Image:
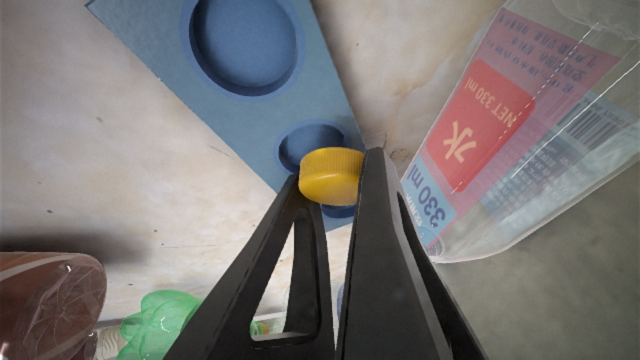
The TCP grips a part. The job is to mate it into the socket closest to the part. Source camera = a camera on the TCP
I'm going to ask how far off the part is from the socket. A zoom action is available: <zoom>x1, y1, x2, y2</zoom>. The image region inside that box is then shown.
<zoom>240, 40, 400, 200</zoom>
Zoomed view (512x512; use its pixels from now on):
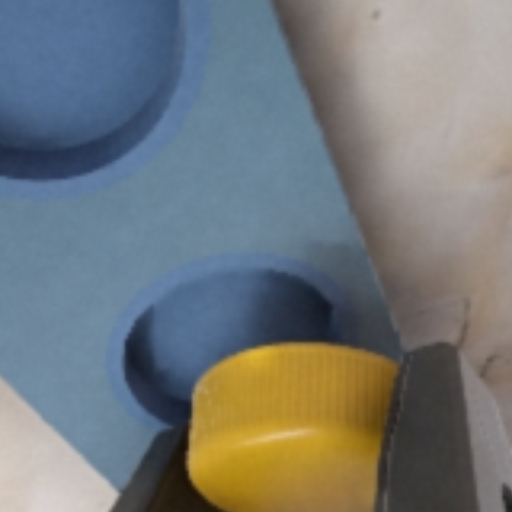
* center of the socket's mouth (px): [234, 359]
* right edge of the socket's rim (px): [341, 330]
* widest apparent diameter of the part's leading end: 240 px
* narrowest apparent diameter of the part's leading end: 118 px
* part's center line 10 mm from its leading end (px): [307, 481]
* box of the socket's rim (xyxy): [122, 267, 342, 434]
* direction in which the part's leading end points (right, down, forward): [0.08, -0.89, 0.44]
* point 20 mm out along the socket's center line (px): [259, 466]
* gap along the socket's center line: 15.8 mm
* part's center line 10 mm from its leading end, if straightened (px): [330, 470]
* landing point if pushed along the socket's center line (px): [286, 327]
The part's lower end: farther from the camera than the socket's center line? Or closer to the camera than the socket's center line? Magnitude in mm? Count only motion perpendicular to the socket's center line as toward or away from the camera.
closer, 3.2 mm
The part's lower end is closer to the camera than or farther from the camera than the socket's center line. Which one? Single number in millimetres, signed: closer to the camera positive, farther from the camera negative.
3.2
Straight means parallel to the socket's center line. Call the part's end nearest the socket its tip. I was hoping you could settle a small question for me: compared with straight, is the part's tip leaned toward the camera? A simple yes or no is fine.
Yes
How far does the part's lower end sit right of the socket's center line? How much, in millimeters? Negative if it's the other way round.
8.2
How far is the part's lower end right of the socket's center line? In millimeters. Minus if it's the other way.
8.2
